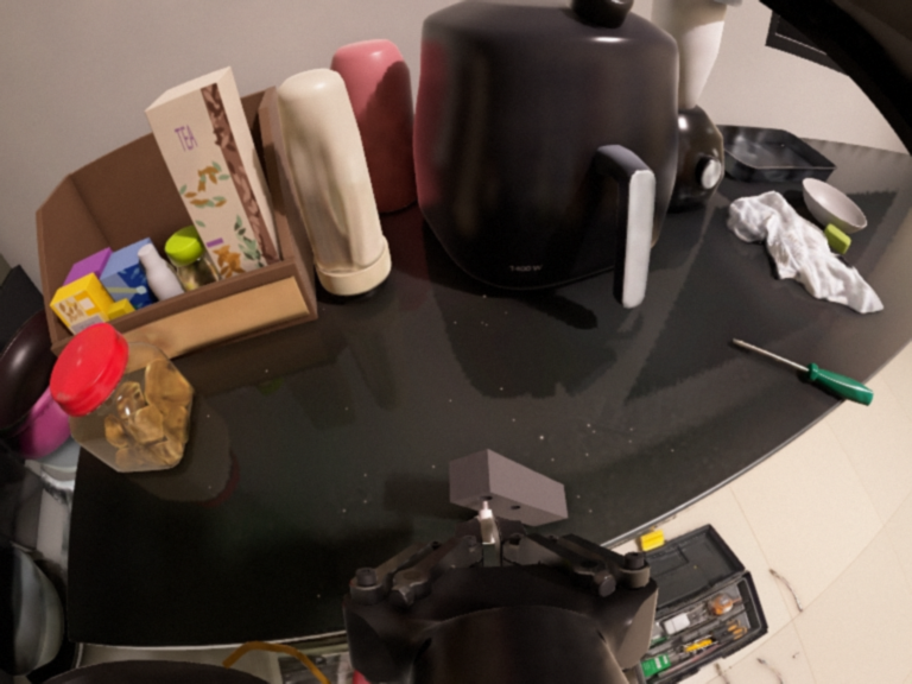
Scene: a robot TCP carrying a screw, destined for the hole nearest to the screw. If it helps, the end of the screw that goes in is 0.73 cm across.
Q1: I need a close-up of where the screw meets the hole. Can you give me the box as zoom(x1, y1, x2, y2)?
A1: zoom(430, 480, 550, 600)
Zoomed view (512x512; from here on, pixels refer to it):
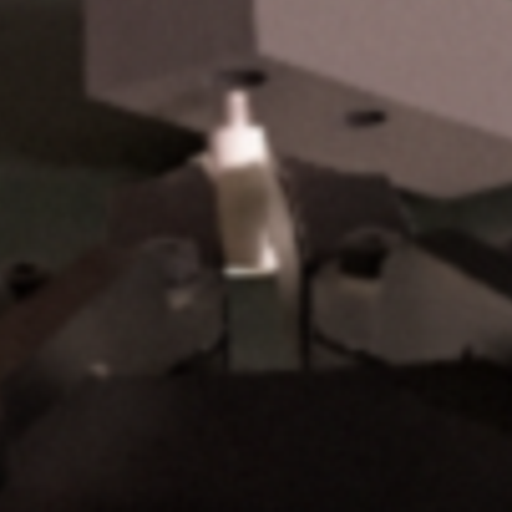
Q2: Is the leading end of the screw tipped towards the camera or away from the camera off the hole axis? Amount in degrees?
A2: towards, 9 degrees
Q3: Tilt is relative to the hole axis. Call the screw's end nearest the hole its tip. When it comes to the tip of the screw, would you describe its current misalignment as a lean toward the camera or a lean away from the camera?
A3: Toward
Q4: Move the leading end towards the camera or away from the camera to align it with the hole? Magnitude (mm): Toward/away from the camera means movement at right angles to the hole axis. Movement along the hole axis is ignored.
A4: Hard to tell from this view: probably between 3.0 mm towards and 7.0 mm away. I'd look again from closer, or from another side.
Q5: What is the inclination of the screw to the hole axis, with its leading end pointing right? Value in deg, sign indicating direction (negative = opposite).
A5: 0
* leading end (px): [233, 91]
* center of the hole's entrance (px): [235, 79]
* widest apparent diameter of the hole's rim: 66 px
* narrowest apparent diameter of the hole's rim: 19 px
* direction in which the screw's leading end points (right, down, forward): [-0.03, -0.87, 0.50]
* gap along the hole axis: 1.5 mm
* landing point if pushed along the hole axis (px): [232, 80]
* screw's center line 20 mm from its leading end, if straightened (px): [241, 241]
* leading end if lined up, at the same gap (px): [235, 90]
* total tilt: 9 degrees
